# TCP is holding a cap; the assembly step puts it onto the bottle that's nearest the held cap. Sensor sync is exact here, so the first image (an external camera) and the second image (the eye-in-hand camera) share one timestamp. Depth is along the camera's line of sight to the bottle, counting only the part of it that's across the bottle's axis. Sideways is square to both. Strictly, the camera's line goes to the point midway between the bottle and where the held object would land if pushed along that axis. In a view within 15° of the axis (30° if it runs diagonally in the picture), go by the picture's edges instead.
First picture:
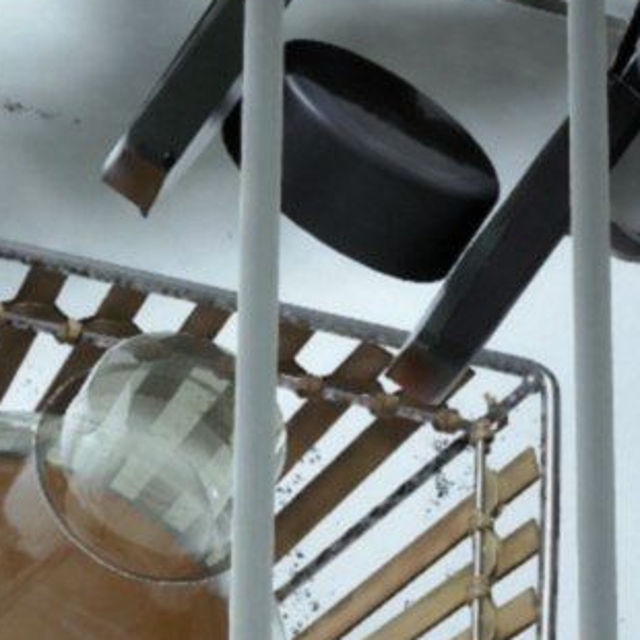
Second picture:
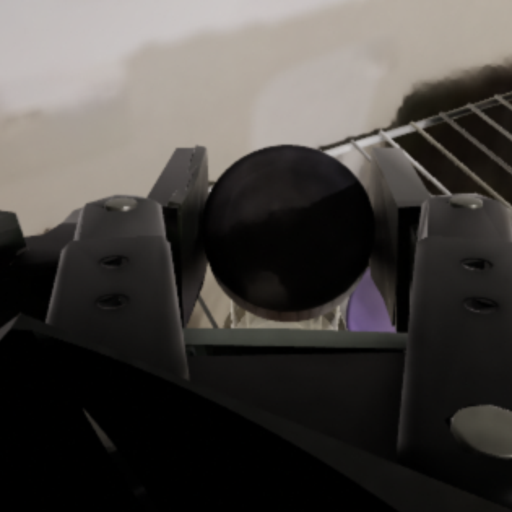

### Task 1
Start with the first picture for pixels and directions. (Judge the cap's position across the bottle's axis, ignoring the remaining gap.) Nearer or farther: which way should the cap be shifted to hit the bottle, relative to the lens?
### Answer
Nearer
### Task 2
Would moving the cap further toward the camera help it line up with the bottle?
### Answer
Yes
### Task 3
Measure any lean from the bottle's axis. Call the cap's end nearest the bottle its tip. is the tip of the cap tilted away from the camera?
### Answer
no
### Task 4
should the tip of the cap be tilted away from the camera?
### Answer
yes
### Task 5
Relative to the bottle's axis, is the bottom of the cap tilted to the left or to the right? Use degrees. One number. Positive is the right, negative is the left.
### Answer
-1.8
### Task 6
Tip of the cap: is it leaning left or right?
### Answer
Left.
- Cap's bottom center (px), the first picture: [335, 199]
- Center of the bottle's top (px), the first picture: [189, 418]
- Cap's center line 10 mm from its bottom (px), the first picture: [384, 127]
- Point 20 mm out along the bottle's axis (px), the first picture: [247, 326]
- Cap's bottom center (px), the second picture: [287, 240]
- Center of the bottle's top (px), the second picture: [285, 297]
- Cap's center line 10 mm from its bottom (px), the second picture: [287, 225]
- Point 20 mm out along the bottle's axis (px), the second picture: [286, 233]
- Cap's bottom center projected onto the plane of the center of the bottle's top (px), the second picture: [285, 345]
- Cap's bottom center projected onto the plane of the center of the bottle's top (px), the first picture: [242, 343]
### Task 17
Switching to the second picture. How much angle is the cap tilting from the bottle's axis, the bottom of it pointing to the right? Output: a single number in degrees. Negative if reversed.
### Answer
0.3
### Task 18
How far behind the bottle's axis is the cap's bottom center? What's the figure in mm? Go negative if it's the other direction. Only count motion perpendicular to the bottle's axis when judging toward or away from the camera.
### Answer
-13
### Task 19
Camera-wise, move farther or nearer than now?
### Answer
Farther
